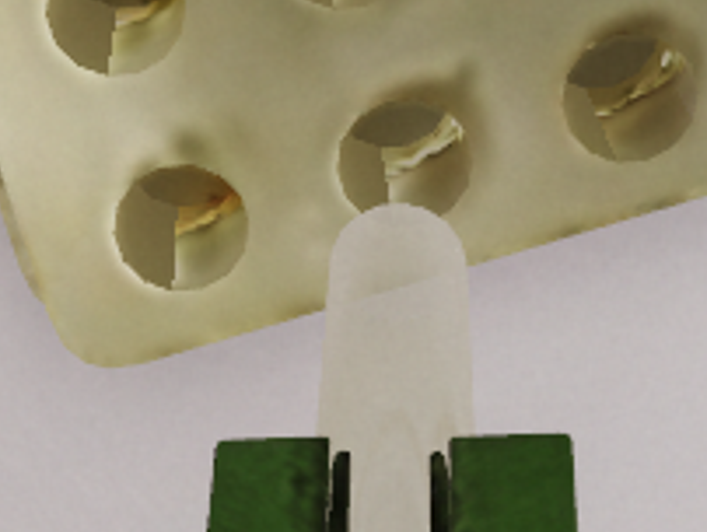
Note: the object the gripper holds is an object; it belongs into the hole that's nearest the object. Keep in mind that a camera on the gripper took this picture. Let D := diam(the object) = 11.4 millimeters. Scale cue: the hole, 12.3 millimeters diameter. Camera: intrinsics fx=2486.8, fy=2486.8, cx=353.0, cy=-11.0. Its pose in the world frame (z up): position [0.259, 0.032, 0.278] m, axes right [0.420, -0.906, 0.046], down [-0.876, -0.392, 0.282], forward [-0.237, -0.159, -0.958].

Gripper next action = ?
Tilt the object's back end 4° right, pivoting on its leading end. Shift the object 2.1 mm right and 1.2 mm towards the camera. Then push it straight in.
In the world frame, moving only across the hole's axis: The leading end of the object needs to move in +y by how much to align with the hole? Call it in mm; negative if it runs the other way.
-1.0
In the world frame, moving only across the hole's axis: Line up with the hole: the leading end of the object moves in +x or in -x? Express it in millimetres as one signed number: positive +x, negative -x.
2.2
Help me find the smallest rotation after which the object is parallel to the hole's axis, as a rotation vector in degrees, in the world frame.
[3, 2, 0]
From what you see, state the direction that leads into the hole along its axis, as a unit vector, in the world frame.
[0.00, 0.00, -1.00]
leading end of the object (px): (397, 265)
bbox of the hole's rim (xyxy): [336, 99, 472, 227]
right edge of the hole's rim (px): (472, 152)
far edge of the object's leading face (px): (408, 327)
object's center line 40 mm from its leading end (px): (394, 503)
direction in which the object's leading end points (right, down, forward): [0.02, -0.30, 0.95]
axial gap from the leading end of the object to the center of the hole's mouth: 19.6 mm
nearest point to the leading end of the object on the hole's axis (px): (420, 246)
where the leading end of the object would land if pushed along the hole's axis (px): (384, 180)
